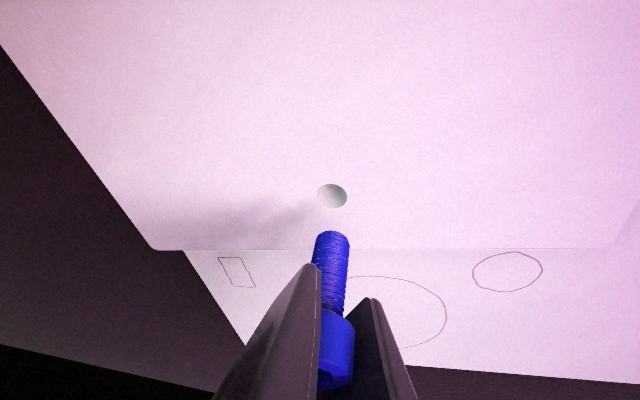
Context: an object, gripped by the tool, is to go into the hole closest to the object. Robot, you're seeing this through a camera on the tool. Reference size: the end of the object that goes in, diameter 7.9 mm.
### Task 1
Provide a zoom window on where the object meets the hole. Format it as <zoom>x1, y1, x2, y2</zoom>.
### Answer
<zoom>250, 110, 460, 320</zoom>
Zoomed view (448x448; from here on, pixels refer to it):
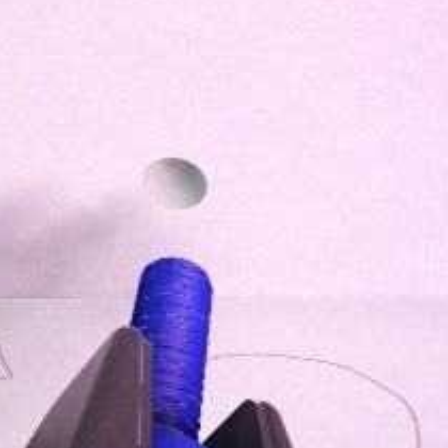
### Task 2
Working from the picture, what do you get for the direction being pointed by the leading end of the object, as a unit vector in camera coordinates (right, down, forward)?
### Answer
[0.15, -0.63, 0.77]
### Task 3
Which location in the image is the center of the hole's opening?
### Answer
(173, 185)
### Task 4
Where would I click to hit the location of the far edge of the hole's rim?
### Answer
(169, 209)
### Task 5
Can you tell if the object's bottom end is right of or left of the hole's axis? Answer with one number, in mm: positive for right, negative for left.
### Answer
2.4
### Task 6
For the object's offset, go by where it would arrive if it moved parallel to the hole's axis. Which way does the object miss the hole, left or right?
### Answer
right
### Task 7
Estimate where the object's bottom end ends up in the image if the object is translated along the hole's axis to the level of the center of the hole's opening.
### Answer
(195, 171)
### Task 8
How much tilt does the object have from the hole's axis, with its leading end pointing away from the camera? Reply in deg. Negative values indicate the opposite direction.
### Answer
-1
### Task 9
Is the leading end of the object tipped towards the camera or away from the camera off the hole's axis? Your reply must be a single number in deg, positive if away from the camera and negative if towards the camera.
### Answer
-1
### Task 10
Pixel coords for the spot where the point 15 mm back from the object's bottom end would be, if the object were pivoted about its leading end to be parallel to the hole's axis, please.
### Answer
(156, 406)
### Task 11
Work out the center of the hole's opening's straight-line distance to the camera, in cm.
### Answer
8.4 cm
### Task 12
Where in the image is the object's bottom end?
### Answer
(176, 283)
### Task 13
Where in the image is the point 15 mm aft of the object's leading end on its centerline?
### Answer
(156, 408)
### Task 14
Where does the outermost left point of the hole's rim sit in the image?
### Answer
(142, 179)
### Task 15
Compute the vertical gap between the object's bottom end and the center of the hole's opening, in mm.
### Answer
20.5 mm
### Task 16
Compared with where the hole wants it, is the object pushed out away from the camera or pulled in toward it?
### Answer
Pulled in
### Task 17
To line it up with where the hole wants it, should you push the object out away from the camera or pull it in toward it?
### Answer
Push out
